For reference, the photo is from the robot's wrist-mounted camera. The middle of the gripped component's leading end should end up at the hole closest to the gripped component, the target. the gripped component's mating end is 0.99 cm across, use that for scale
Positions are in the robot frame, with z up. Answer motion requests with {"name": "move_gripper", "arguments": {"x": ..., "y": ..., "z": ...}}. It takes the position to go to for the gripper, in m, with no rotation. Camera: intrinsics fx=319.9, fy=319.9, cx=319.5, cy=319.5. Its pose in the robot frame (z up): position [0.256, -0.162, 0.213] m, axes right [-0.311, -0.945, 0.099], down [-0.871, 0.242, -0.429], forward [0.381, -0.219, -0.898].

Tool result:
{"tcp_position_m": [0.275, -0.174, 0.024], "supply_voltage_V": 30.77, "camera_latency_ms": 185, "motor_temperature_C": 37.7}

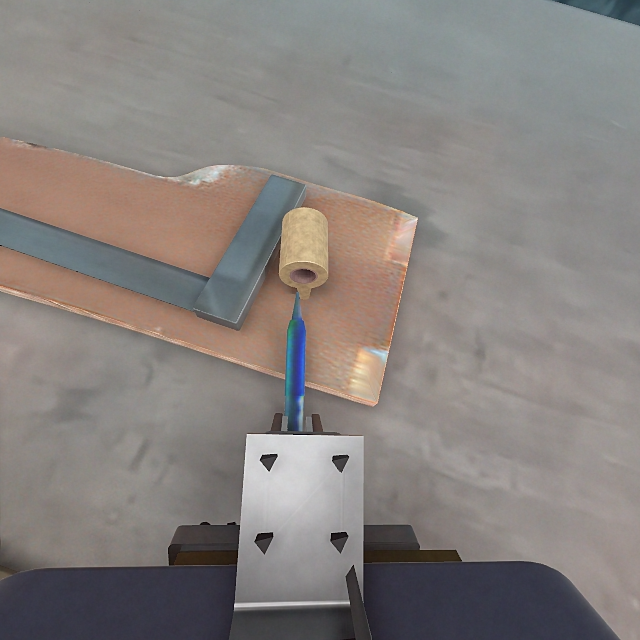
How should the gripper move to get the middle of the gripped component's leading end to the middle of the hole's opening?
{"name": "move_gripper", "arguments": {"x": 0.283, "y": -0.180, "z": 0.027}}

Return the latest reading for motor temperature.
37.7 C

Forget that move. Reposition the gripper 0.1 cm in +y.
{"name": "move_gripper", "arguments": {"x": 0.275, "y": -0.173, "z": 0.024}}
